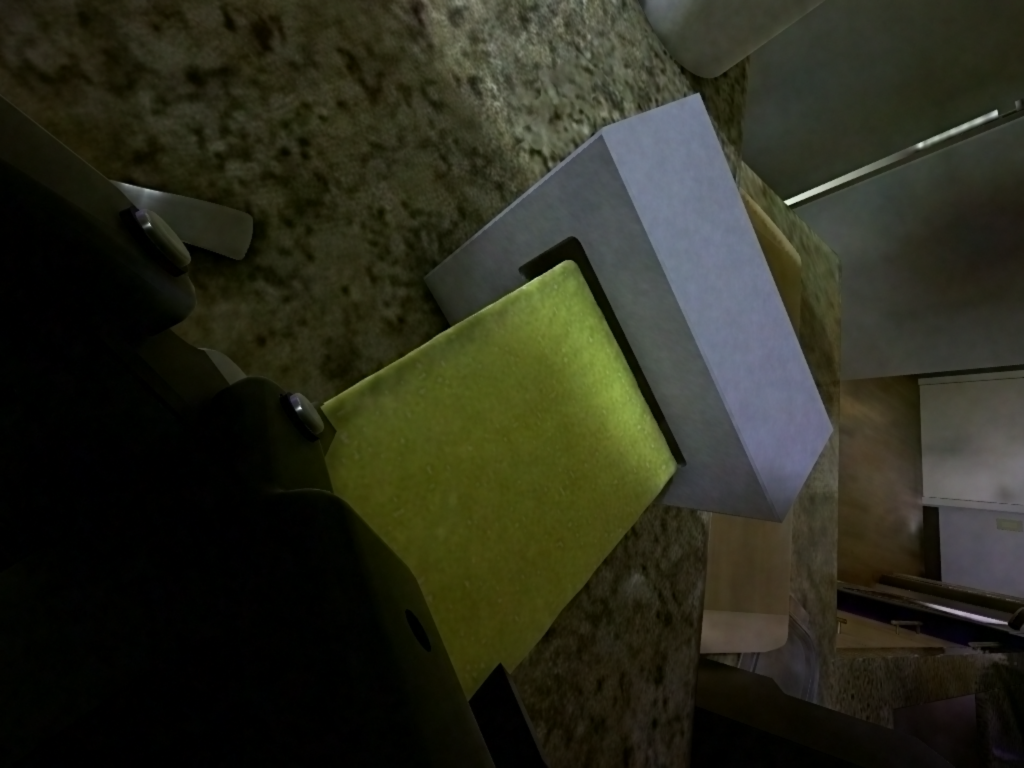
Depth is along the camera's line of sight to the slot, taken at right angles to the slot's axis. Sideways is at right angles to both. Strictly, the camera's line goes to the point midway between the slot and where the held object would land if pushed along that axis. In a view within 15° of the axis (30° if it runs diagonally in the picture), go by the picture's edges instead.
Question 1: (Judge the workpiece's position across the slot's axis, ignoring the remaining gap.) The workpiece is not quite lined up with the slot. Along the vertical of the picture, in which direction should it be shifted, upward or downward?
Upward
